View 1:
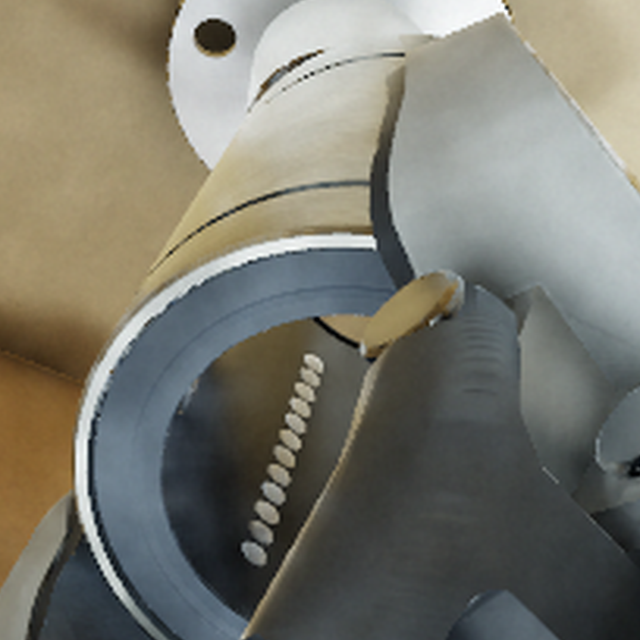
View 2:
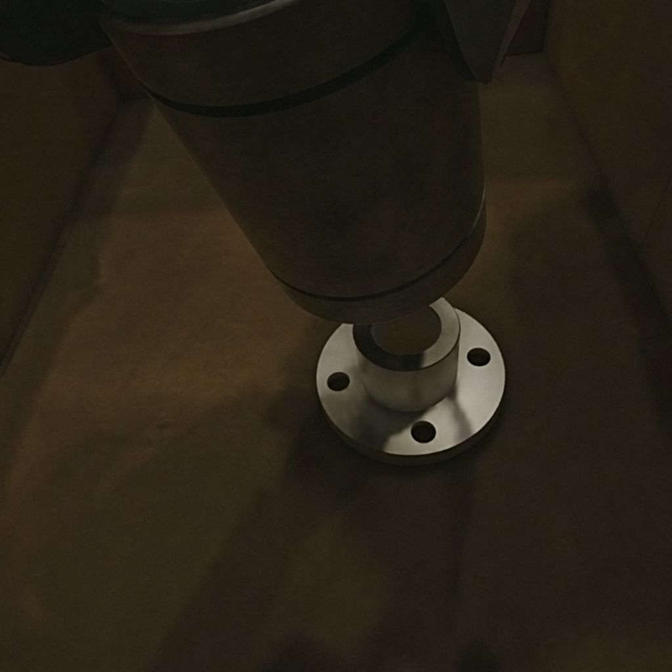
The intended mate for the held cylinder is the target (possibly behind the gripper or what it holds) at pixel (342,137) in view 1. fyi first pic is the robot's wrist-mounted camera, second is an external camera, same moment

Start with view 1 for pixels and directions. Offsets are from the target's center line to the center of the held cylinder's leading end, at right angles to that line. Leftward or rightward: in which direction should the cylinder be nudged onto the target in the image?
Leftward
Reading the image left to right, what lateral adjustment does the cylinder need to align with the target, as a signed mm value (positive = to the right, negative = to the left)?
-9.4 mm
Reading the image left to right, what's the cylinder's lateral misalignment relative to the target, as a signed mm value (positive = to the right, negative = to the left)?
+9.4 mm
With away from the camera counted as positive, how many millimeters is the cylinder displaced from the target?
-2.0 mm
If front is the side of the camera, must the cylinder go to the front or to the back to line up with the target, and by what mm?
To the back, 2.0 mm.
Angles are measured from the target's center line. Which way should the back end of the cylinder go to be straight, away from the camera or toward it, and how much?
Away from the camera, 12 degrees.
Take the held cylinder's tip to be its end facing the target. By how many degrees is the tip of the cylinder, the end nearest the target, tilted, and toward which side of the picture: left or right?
6° to the right
